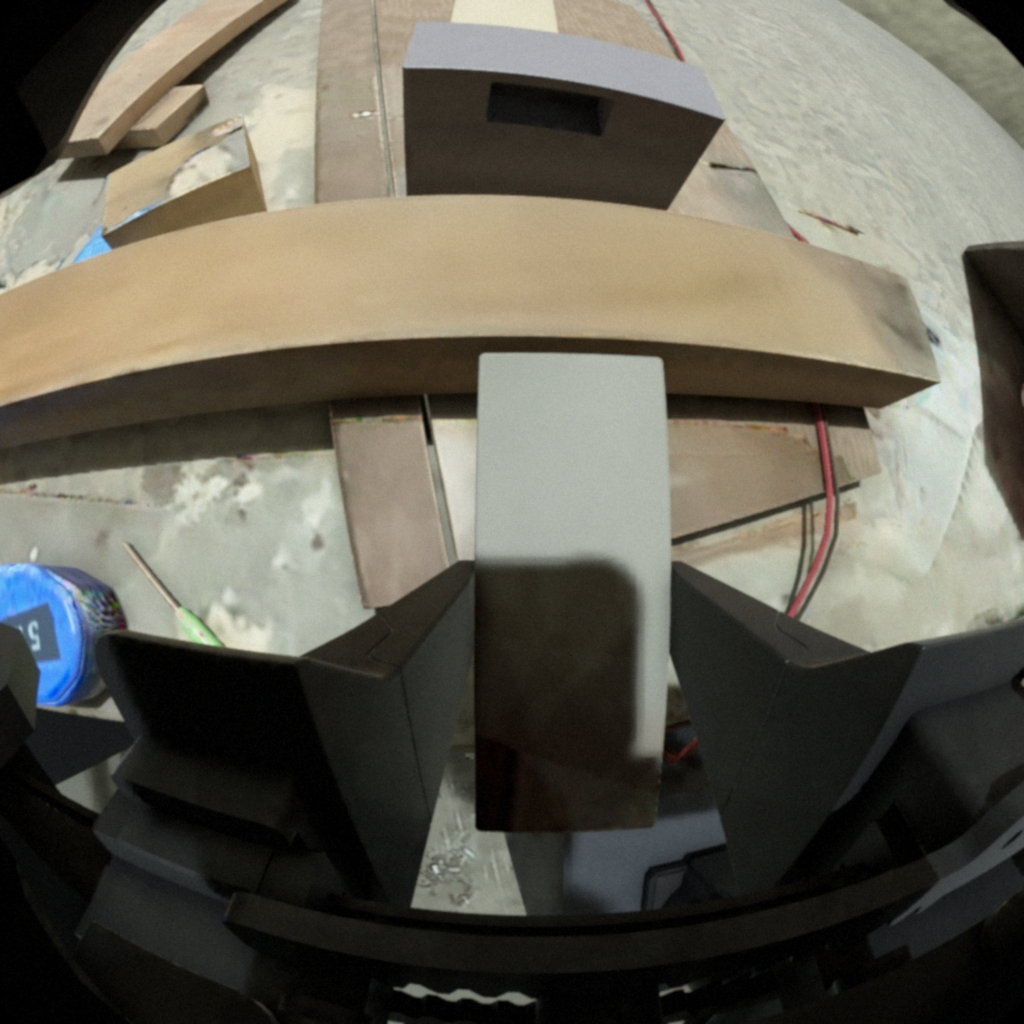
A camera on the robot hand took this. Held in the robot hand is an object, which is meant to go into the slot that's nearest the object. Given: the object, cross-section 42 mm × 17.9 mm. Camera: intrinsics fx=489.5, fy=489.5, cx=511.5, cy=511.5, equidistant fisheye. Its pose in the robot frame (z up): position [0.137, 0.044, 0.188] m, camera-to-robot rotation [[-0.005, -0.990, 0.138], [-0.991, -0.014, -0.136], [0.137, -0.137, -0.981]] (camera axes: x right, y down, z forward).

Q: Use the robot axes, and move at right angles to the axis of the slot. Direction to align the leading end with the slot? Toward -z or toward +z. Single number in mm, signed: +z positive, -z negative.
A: -1
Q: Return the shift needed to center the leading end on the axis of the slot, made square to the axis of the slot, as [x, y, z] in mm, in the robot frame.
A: [0.0, 0.2, -0.6]
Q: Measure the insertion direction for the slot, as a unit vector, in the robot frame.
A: [1.00, 0.00, 0.00]
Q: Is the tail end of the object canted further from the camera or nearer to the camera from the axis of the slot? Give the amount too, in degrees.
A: 2° further
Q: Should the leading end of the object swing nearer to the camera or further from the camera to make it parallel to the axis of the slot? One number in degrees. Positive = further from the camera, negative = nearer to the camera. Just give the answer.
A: 2
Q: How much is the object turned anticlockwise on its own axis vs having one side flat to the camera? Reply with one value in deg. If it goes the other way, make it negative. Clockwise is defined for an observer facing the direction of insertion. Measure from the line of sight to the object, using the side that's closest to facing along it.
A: -5
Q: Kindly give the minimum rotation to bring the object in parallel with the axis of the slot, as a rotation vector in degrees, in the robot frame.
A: [0, 3, 0]
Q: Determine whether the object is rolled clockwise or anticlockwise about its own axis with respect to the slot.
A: anticlockwise
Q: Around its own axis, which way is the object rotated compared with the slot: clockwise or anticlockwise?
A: anticlockwise
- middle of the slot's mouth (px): [549, 108]
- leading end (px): [569, 366]
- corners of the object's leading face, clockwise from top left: [478, 351], [663, 356], [645, 382], [485, 379]
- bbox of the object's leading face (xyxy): [478, 351, 663, 382]
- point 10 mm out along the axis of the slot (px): [551, 124]
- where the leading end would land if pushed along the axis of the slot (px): [550, 107]
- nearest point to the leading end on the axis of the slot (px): [567, 367]
